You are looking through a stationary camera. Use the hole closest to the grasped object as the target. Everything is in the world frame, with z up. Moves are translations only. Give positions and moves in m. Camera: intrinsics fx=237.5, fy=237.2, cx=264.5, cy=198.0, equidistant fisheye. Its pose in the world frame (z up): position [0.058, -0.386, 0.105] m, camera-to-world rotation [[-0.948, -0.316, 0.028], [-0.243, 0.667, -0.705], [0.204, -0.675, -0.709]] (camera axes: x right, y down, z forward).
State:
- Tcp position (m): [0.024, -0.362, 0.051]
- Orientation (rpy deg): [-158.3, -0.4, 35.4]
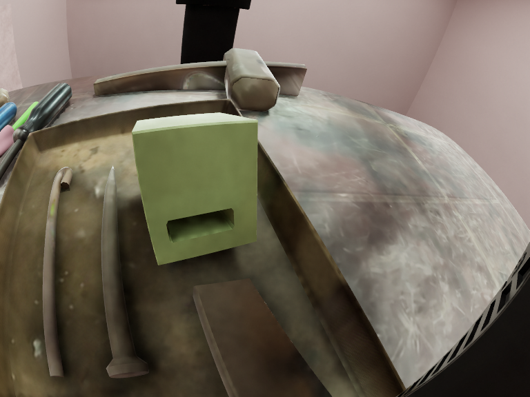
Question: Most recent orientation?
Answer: [-158.3, -0.4, 35.4]

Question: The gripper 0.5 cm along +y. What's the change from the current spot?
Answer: [0.000, 0.005, 0.000]
